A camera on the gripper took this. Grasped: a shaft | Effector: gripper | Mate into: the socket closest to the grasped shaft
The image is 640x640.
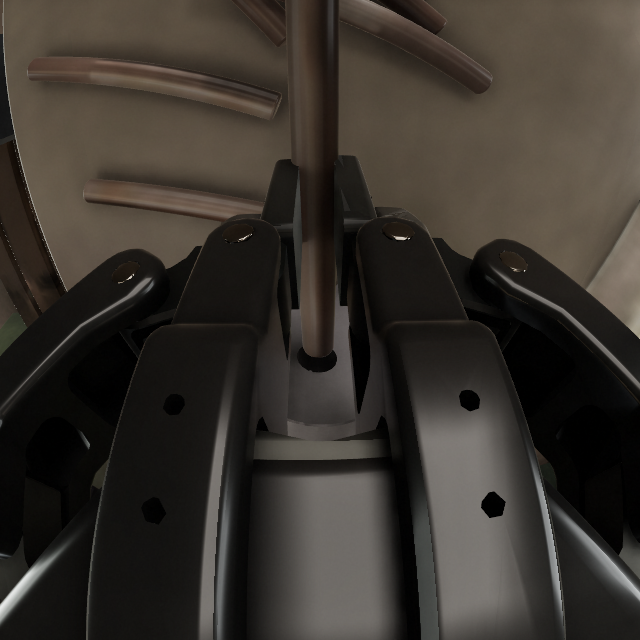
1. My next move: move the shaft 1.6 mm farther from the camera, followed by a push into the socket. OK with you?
Not yet. That move goes the wrong way. Tilt the shaft's back end 7 deg right and 4 deg farther from the camera, pivoting on its leading end. Move the shaft 1.6 mm closer to the camera. Then guide it straight in.

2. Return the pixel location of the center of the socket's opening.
[317, 357]

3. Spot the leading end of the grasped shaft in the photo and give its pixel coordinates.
[318, 346]

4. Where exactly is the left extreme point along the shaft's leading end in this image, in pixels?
[302, 345]

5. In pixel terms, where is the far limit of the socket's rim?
[319, 343]

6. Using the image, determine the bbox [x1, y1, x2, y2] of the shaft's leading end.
[302, 335, 333, 358]

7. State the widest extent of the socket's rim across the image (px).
40 px

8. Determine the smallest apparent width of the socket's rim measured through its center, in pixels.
29 px

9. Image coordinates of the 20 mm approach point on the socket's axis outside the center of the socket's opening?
[323, 319]

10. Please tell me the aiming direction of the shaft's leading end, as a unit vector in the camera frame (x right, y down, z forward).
[0.01, 0.72, 0.69]

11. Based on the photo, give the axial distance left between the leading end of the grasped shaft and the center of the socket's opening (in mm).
4.2 mm

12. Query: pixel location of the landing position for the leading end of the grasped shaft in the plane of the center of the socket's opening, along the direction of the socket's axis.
[317, 354]
